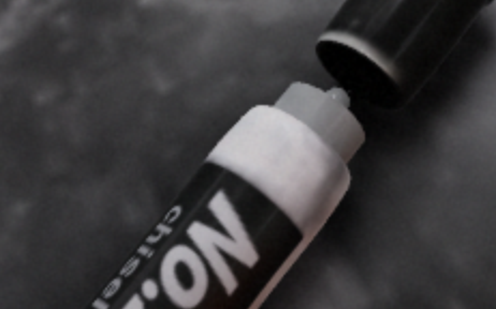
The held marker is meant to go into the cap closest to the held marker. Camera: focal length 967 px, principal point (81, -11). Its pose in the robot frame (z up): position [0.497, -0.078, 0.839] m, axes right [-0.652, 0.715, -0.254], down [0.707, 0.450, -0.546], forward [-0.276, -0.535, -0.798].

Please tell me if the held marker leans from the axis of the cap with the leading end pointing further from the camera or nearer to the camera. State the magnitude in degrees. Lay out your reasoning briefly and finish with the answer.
If it were straight, the held marker would be seen about 69° from end-on
It's seen about 67° from end-on
Its rear end leans 69 - 67 = 2° nearer to the camera, so its leading end points further from the camera
So: Further, 2°
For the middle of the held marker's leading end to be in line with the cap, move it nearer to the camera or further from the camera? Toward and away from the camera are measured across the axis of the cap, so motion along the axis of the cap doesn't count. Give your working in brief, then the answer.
Leading end at (343, 91), cap at (358, 75)
Gap along the axis ≈ 4.0 mm
Pushed straight in, it lands at (359, 70)
Its miss has a component of 4.8 px nearer to the camera
Scale that way ≈ 2.7 px/mm
Offset = 4.8 / 2.7 = 1.8 mm
So: Further
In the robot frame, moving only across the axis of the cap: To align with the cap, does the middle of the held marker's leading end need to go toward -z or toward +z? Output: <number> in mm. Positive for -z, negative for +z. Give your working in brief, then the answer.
Move to the right ≈ 0.2 mm, along [0.00, 0.95, -0.30]
Move further from the camera ≈ 1.8 mm, along [0.00, -0.30, -0.95]
z: 0.2 × -0.3 + 1.8 × -0.95 = -1.8 mm
So: +1.8
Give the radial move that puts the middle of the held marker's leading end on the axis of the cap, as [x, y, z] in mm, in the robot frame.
[0.0, -0.3, -1.8]
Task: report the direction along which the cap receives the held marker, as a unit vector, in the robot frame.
[-1.00, 0.00, 0.00]
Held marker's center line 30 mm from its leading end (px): (213, 255)
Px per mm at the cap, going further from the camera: 2.7
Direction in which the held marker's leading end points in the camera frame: [0.66, -0.69, 0.30]
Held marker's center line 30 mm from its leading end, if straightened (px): (213, 256)
